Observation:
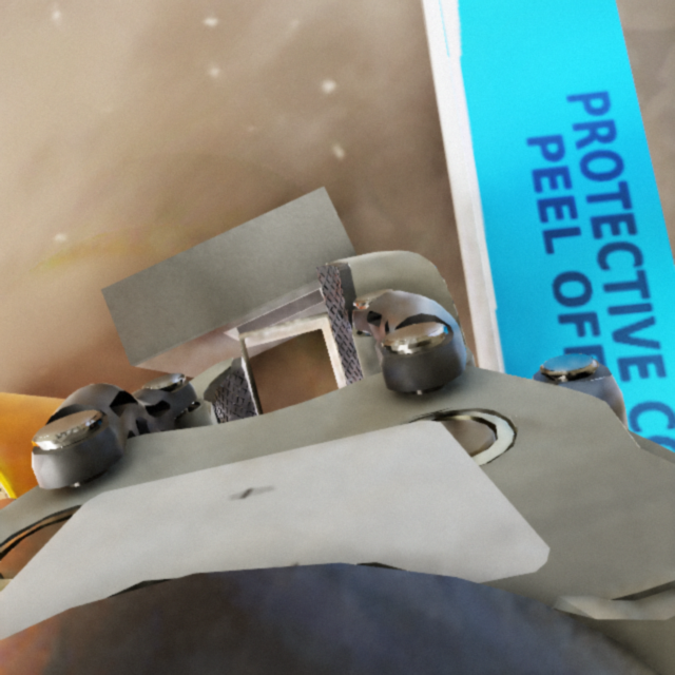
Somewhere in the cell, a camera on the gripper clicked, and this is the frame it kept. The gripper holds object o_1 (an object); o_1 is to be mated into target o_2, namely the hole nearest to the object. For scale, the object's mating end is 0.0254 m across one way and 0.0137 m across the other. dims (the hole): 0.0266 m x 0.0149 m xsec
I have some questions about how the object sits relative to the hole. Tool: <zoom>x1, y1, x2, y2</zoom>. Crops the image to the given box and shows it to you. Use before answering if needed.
<zoom>140, 200, 350, 410</zoom>
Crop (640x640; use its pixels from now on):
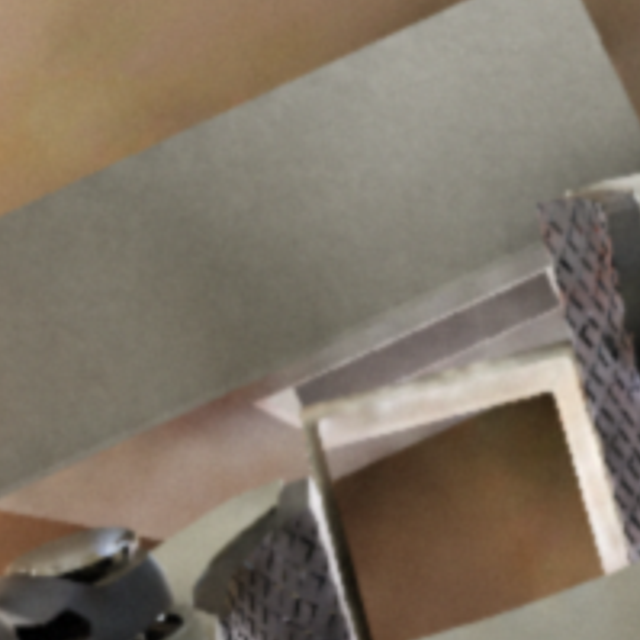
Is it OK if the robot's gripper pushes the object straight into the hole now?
Not yet. Tilt the object's tail end 8 degrees right, pivoting on its leading end. Roll it 12 degrees counterclockwise, as seen from its tail end. Then guide it straight in.
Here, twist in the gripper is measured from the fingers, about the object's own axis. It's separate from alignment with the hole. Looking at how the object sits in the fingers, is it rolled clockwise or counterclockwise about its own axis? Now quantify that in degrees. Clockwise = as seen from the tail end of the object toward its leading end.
10 degrees clockwise
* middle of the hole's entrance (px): (421, 350)
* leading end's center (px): (437, 389)
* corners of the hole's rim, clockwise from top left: (266, 399), (545, 270), (561, 305), (308, 422)
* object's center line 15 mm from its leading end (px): (482, 548)
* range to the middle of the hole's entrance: 15.1 cm
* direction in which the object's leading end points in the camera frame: [-0.28, -0.94, 0.17]
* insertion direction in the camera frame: [-0.41, -0.90, 0.15]
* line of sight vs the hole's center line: 76 degrees
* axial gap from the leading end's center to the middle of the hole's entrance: 4.0 mm
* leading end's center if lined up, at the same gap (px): (438, 389)
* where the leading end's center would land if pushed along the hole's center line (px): (420, 350)
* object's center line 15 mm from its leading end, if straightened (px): (505, 540)
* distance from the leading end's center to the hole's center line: 0.2 mm
